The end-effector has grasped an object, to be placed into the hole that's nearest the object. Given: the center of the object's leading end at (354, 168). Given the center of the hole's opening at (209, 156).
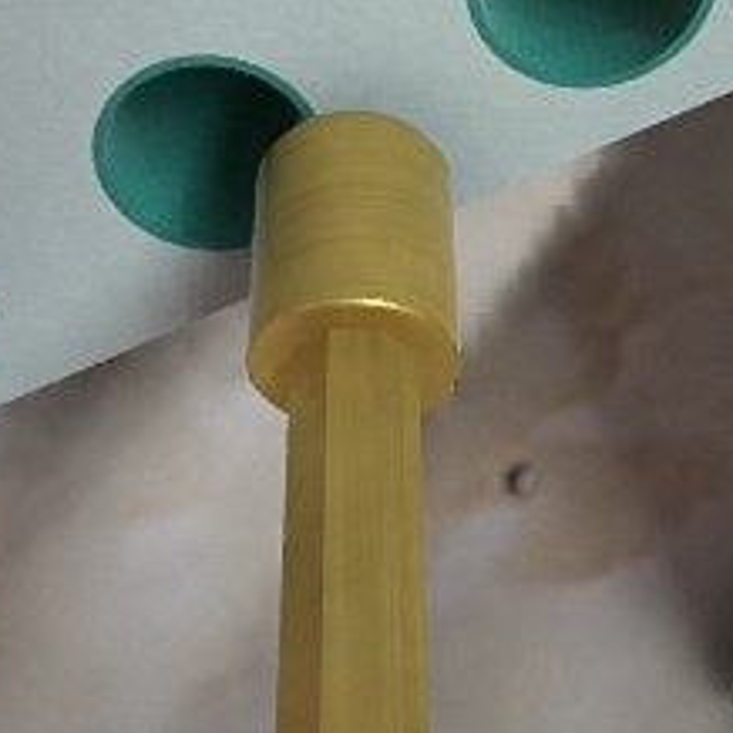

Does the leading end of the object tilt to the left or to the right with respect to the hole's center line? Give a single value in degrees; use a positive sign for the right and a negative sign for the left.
-1

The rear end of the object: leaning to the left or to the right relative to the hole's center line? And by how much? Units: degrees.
Right, 1°
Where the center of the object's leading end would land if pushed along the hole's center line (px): (354, 155)
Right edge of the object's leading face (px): (447, 174)
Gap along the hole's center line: 2.0 mm
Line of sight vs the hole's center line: 34°
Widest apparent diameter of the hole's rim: 213 px
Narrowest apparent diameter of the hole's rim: 175 px

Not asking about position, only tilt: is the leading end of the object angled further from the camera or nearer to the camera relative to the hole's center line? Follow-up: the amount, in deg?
Nearer, 12°
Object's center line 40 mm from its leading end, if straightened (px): (351, 497)

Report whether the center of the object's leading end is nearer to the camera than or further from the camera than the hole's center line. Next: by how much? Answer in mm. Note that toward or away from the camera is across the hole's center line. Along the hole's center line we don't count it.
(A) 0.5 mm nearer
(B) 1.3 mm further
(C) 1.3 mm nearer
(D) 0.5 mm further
C

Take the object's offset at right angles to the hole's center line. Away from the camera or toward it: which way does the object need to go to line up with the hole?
away
